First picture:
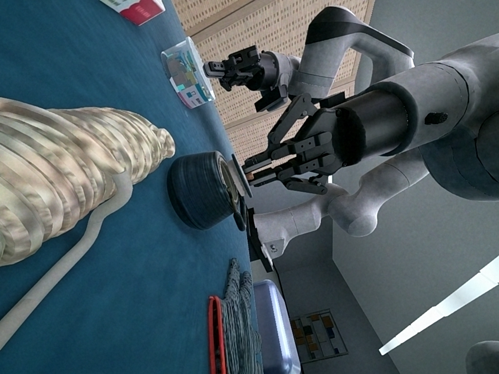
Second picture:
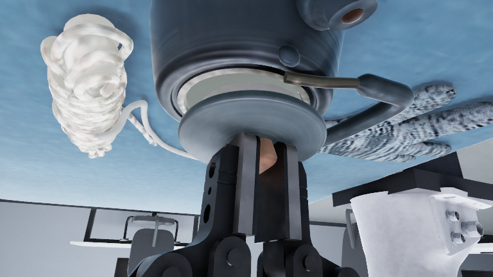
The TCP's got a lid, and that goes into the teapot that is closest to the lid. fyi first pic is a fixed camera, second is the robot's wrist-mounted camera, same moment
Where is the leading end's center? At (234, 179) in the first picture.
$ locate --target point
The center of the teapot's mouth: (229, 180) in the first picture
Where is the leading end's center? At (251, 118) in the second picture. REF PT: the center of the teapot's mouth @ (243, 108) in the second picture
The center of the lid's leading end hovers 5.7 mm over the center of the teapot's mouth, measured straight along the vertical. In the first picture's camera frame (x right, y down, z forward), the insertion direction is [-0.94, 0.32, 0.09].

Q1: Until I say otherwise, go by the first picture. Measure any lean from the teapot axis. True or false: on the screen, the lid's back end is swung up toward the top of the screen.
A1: True

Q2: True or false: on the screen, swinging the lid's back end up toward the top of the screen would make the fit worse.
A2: True

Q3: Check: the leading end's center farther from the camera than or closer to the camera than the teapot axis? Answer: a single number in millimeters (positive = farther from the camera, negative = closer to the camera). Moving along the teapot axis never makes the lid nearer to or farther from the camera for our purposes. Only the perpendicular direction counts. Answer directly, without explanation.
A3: 4.3

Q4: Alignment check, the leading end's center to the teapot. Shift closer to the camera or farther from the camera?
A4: closer

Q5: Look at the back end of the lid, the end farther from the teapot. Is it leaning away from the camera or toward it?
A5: Away

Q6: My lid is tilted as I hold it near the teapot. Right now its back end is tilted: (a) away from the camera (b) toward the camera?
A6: a
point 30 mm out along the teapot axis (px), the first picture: (251, 172)
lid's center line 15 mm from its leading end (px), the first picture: (245, 174)
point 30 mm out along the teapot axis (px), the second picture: (241, 172)
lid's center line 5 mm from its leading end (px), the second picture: (251, 127)
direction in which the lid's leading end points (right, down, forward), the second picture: [0.01, -0.86, 0.50]
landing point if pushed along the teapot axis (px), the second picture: (252, 106)
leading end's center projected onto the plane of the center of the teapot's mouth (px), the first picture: (230, 180)

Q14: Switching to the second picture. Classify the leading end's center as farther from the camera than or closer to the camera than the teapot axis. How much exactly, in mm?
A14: closer, 2.2 mm
